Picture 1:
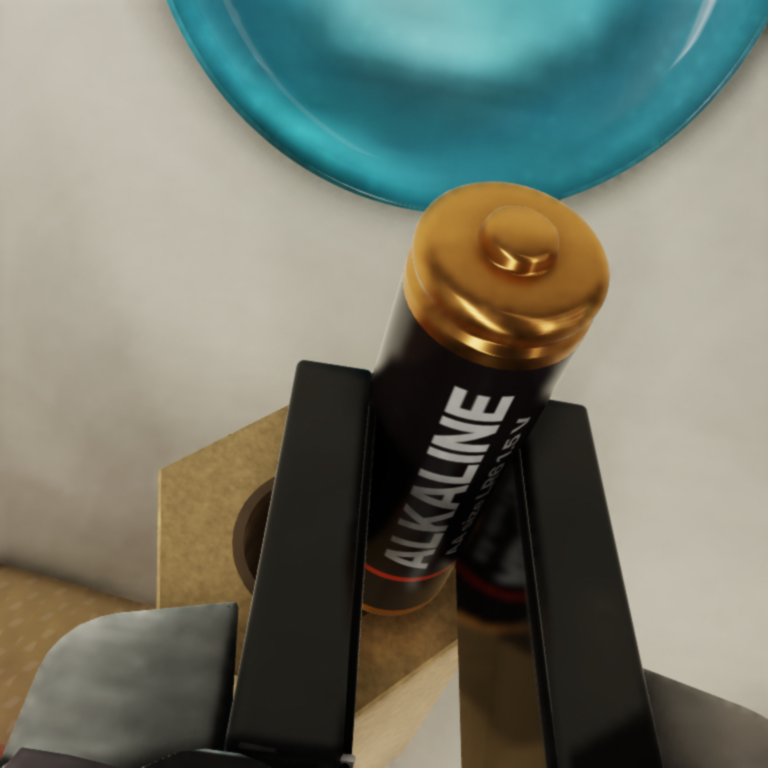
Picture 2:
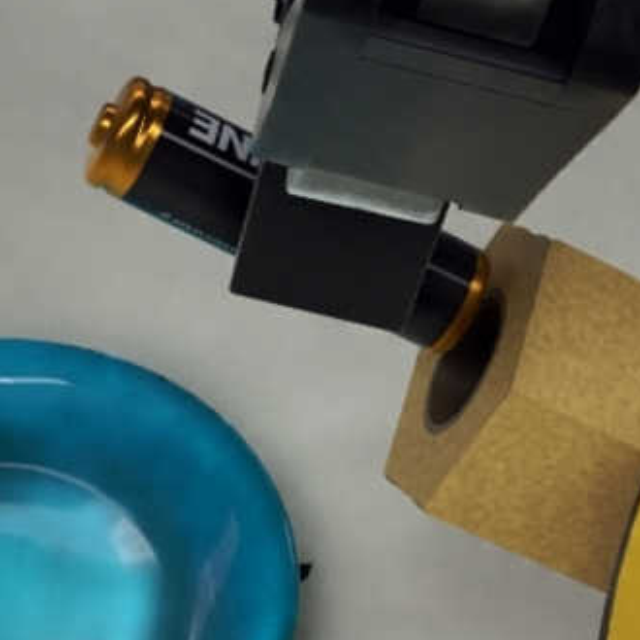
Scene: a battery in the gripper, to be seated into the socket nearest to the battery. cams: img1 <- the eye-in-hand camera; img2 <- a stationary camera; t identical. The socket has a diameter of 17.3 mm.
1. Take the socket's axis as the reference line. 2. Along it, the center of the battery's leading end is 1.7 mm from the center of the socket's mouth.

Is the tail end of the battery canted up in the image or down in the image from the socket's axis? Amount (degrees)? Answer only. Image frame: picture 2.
Up, 1 deg

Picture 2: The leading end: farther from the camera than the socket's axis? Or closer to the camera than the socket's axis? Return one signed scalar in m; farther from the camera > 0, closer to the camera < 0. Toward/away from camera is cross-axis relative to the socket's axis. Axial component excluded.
0.004

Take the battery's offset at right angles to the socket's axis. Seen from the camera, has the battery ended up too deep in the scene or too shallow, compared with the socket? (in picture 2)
Too deep
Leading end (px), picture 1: [385, 557]
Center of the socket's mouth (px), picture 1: [320, 541]
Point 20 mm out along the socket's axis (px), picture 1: [344, 444]
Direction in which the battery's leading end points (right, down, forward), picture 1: [-0.18, 0.59, 0.79]
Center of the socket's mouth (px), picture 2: [464, 361]
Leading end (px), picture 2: [464, 305]
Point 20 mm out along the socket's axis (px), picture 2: [319, 293]
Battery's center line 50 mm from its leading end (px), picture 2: [97, 122]
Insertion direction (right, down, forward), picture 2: [0.87, 0.40, 0.29]
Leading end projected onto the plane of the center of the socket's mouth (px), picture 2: [476, 311]
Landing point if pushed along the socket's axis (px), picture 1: [382, 564]

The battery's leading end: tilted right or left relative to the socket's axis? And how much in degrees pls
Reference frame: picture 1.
Left, 1 deg
